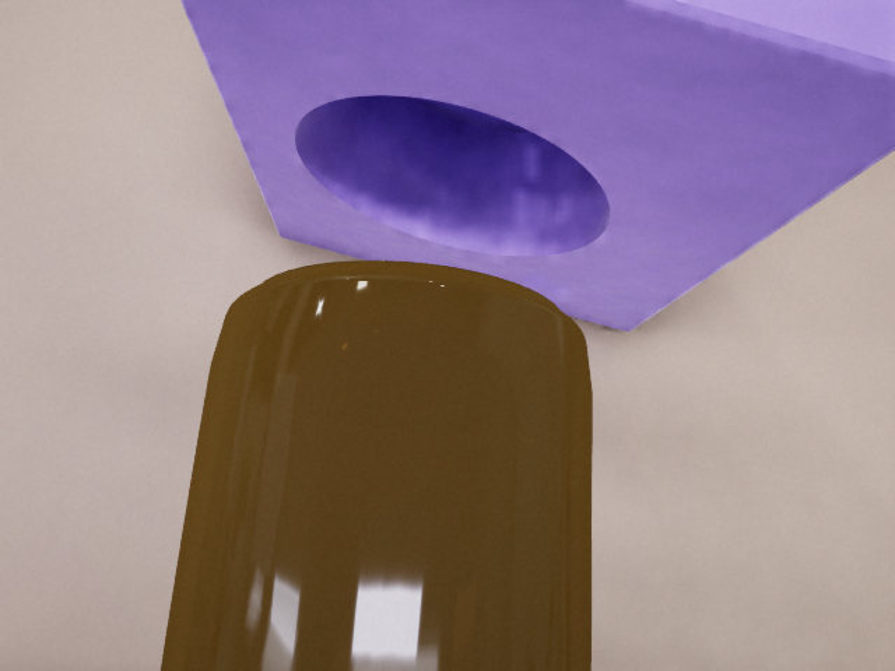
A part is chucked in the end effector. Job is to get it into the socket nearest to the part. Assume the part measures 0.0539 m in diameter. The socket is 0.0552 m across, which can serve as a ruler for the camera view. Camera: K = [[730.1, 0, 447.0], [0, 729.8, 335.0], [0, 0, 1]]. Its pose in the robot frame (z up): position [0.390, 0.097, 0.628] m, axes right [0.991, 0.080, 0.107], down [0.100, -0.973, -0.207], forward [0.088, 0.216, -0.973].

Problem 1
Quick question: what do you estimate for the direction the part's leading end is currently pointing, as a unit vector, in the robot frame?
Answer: [-0.01, 1.00, -0.07]
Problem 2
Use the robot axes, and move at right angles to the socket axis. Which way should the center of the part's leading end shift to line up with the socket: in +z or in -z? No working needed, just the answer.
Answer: -z
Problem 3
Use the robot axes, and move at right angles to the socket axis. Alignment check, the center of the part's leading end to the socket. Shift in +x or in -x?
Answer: +x
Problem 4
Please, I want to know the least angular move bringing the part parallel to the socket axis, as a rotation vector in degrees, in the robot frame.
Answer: [4, -1, -10]
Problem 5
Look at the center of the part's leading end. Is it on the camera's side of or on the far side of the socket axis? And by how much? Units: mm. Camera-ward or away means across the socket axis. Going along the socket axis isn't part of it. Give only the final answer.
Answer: Camera's side, 12.0 mm
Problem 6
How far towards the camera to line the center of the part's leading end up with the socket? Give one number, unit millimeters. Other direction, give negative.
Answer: -12.0
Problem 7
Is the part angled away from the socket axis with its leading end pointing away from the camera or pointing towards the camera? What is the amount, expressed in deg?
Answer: Away, 4°
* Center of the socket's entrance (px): (450, 190)
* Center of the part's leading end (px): (409, 319)
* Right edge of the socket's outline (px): (602, 234)
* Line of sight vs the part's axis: 73°
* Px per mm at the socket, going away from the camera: 2.4
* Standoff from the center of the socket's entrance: 27.0 mm
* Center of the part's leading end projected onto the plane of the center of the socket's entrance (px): (454, 158)
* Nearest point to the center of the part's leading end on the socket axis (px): (409, 337)
